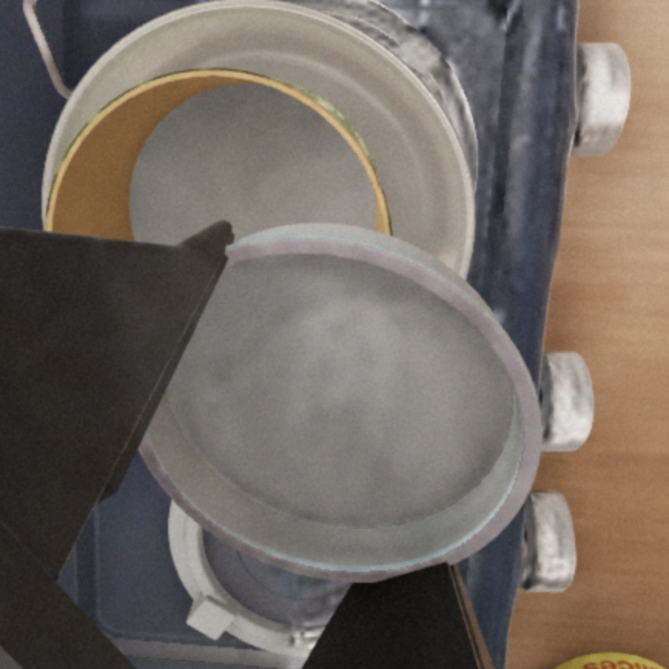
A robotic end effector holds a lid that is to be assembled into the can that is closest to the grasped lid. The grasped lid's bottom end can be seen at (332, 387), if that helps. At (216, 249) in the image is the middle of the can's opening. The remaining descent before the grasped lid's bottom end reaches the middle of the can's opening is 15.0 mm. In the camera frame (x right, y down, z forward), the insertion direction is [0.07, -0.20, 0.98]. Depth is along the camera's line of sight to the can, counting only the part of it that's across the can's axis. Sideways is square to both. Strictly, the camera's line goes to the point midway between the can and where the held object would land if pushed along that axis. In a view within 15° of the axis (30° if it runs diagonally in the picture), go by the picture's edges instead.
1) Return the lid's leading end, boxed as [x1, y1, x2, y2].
[162, 221, 519, 522]
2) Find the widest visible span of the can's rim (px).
338
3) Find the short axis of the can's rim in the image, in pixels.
323
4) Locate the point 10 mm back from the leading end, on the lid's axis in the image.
(320, 426)
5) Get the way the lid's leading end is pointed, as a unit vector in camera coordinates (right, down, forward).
[0.21, -0.43, 0.88]
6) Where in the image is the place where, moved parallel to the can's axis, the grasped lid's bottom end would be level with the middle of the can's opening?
(335, 357)
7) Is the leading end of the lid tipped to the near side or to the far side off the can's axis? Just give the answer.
Near side
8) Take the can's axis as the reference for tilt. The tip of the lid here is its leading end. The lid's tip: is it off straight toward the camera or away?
Toward, by 17°.
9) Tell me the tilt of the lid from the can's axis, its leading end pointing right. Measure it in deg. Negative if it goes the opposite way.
3
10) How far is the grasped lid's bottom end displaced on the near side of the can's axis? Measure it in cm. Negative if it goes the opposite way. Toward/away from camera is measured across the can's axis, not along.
-1.05
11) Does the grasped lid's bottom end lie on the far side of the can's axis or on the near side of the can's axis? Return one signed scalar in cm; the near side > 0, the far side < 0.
-1.05
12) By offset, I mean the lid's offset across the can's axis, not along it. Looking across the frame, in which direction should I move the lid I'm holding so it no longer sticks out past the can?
To the left.
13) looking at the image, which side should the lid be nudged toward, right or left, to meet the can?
left
